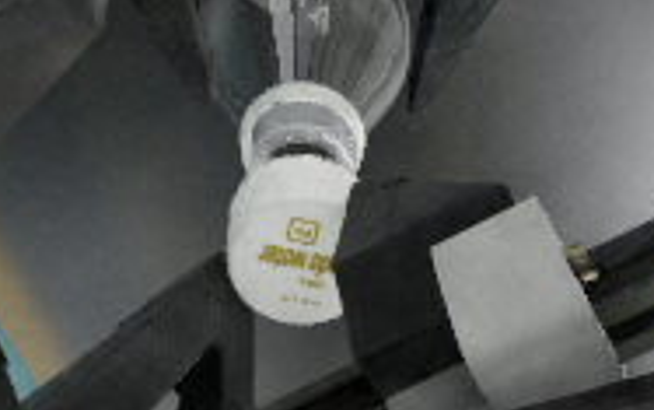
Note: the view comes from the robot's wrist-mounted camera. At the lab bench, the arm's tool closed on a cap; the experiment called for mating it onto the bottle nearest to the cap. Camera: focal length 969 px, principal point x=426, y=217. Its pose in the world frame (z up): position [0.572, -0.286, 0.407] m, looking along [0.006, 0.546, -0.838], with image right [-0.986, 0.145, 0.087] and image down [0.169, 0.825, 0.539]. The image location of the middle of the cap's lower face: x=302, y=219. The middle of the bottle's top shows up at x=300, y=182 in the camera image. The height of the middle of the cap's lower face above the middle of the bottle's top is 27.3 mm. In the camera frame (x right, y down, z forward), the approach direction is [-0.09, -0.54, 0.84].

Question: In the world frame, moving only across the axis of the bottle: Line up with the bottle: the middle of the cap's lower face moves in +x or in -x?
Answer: +x
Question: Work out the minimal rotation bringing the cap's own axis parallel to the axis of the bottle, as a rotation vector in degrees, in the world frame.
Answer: [-4, 2, 0]
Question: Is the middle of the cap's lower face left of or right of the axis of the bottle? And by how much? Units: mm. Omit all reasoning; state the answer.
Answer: right, 0.8 mm
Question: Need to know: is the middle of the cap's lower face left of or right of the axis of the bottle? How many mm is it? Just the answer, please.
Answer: right, 0.8 mm
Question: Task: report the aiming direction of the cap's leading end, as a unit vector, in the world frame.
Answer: [0.04, 0.06, -1.00]
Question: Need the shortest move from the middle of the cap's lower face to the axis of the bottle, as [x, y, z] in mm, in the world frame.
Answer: [2.5, 6.9, 0.0]
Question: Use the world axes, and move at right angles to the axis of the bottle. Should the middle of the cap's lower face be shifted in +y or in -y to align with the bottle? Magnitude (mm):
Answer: +y, 6.9 mm
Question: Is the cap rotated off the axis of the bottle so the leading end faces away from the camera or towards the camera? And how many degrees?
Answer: away, 4°
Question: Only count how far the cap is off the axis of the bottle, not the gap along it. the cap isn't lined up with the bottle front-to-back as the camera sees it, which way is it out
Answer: forward, toward the camera
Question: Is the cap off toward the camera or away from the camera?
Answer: toward the camera
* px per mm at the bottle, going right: 4.2
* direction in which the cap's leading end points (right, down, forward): [-0.12, -0.48, 0.87]
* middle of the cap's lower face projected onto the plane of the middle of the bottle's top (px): x=305, y=156
